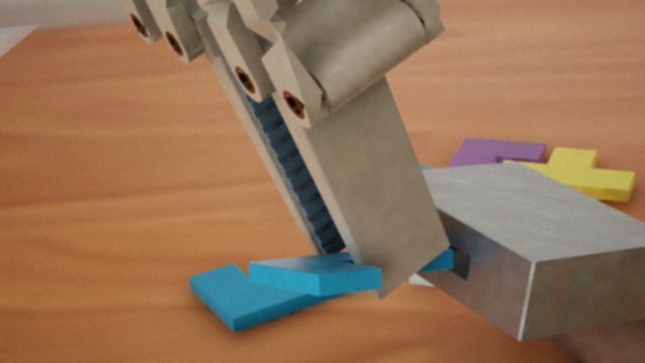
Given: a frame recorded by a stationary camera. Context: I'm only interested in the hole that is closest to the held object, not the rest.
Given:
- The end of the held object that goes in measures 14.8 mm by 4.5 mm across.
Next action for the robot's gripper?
Twist the held object 17.5° clockwise, as seen from its rear end. Then guide it straight in.
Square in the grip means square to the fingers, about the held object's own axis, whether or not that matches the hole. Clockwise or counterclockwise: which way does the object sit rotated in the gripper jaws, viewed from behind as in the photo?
Counterclockwise
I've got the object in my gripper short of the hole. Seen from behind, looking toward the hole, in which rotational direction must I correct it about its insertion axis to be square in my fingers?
Clockwise
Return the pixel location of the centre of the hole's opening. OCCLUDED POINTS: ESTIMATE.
[447, 255]
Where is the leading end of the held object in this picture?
[433, 256]
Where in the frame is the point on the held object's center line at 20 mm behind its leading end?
[361, 264]
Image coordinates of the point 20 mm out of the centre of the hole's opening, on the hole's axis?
[377, 264]
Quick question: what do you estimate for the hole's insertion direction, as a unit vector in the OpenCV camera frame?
[0.84, -0.07, 0.54]
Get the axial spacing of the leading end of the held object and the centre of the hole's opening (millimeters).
3.9
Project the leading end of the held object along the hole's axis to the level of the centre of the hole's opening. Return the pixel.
[446, 254]
